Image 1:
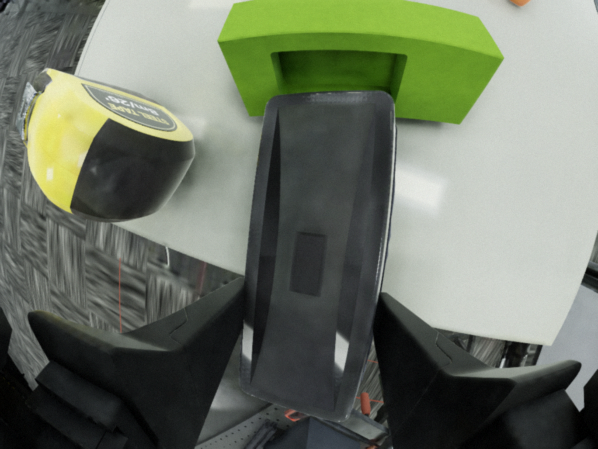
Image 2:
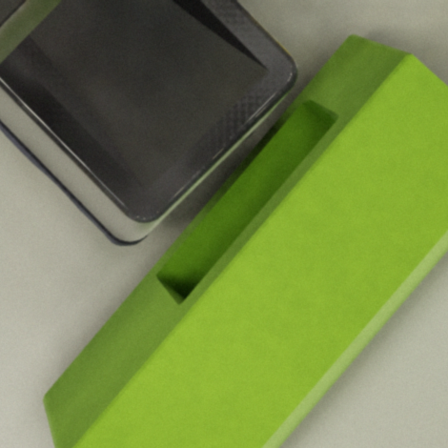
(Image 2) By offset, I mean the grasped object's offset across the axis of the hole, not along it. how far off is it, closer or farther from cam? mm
farther, 9 mm
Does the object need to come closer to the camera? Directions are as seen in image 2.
Yes.
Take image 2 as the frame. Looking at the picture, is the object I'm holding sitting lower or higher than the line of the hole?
higher
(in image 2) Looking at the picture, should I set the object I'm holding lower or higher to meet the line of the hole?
lower
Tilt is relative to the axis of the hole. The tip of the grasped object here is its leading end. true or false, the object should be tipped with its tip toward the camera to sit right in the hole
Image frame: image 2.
false
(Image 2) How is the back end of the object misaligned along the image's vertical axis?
Tilted up
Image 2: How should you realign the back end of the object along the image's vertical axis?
Tilt it down
